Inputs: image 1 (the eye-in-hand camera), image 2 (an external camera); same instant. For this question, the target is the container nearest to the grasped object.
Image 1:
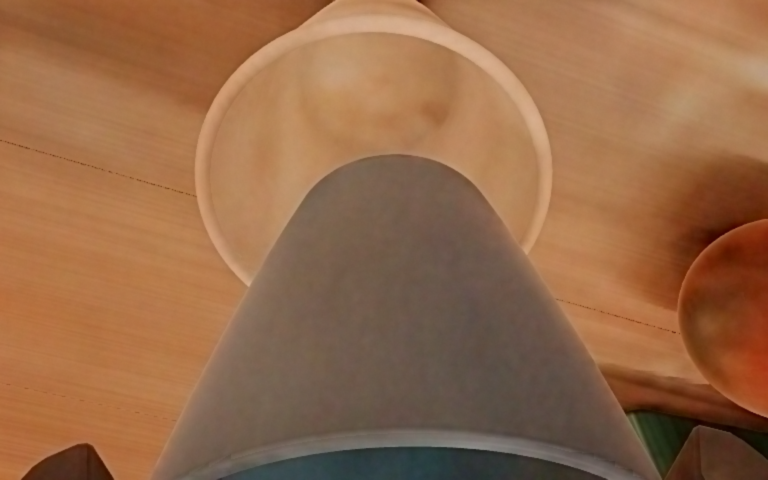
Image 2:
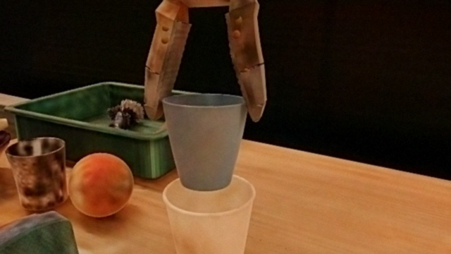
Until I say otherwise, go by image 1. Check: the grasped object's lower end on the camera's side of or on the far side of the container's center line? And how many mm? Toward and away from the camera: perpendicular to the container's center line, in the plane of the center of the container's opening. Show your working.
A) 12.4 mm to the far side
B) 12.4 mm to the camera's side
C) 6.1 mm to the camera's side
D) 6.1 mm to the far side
Image 1: leading end at [393, 232], container at [373, 202]
Image 2: leading end at [205, 183], container at [209, 190]
Let g be the gap along the axis, d the offset away from image 1's camera, and s the offset to the right in image 1
s ≈ 5.2 mm
In image 1 it looks 7.4 mm out along the axis: 0.52 g + 0.86 d - 0.03 s = 7.4
In image 2 it looks 7.3 mm out along the axis: 0.89 g + 0.44 d + 0.12 s = 7.3
Solving: g = 4.5 mm, d = 6.1 mm
Answer: D
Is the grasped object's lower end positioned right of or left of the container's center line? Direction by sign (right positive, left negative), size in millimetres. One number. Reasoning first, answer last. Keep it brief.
Leading end at [393, 232], container at [373, 202]
Gap along the axis ≈ 4.6 mm
Pushed straight in, it lands at [393, 222]
Its miss has a component of 20.6 px right
Scale that way ≈ 3.95 px/mm
Offset = 20.6 / 3.95 = 5.2 mm
Answer: 5.2
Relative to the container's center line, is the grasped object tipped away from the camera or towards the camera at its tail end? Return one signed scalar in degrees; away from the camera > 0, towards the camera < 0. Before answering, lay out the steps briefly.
If it were straight, the grasped object would be seen about 34° from end-on
It's seen about 40° from end-on
Its tail end leans 40 - 34 = 6° away from the camera, so its leading end points towards the camera
Answer: 6
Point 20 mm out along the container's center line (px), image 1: [371, 248]
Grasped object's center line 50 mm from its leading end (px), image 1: [398, 402]
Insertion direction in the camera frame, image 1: [0.00, -0.57, 0.82]
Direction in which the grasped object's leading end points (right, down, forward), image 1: [-0.01, -0.65, 0.76]
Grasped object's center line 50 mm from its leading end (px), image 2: [205, 133]
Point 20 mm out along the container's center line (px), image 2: [209, 171]
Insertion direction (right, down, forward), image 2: [0.00, 0.95, 0.31]
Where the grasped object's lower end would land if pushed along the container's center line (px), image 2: [205, 187]
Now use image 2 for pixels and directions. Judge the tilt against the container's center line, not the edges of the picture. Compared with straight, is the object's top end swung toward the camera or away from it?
The top end is swung away from the camera.
